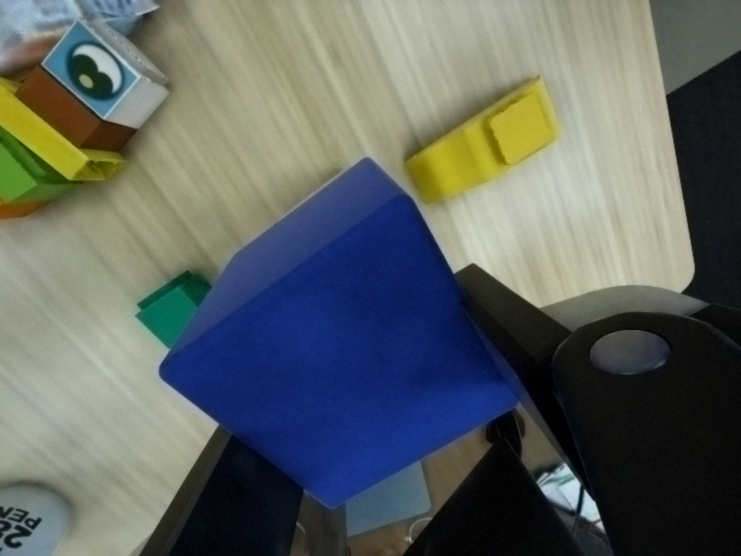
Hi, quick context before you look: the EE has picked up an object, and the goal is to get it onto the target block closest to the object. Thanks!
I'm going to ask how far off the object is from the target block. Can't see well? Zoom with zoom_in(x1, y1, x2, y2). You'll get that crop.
zoom_in(110, 100, 490, 480)
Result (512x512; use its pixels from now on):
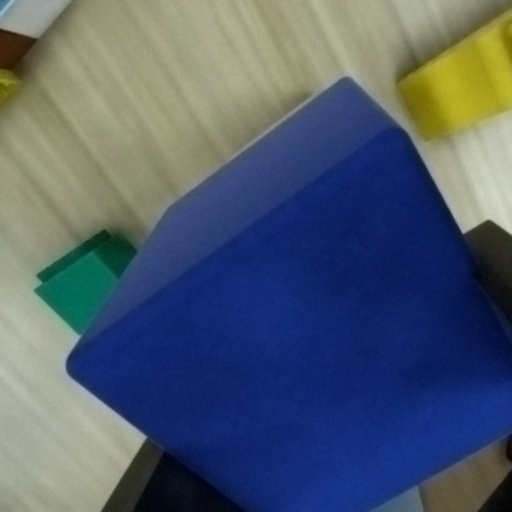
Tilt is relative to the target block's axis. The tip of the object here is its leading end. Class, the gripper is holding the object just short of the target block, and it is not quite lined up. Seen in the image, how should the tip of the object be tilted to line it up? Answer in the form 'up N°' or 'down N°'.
down 8°
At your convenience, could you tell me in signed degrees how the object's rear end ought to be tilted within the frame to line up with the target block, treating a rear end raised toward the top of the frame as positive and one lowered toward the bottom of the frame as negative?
+8°
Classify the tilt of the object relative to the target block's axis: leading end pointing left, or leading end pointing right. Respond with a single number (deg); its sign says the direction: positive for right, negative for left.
0
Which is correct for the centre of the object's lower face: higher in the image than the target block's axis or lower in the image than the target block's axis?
Higher
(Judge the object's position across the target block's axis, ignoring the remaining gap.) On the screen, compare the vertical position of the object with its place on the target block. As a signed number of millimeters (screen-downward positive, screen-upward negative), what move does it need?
+6.2 mm
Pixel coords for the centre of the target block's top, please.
(316, 200)
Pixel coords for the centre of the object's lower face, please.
(318, 232)
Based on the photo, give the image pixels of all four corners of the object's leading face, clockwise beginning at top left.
(156, 200), (348, 72), (455, 260), (294, 354)
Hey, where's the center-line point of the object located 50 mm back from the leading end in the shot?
(338, 380)
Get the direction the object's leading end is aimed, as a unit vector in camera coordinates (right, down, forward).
[-0.13, -0.43, 0.90]
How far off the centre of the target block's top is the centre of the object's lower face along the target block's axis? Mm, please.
Hard to tell from nearly end-on: about 52 to 70 mm. A look from the side would help.
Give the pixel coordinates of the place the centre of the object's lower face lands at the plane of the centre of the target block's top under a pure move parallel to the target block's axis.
(309, 185)
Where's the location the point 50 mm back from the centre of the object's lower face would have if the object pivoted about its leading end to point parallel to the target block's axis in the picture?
(337, 337)
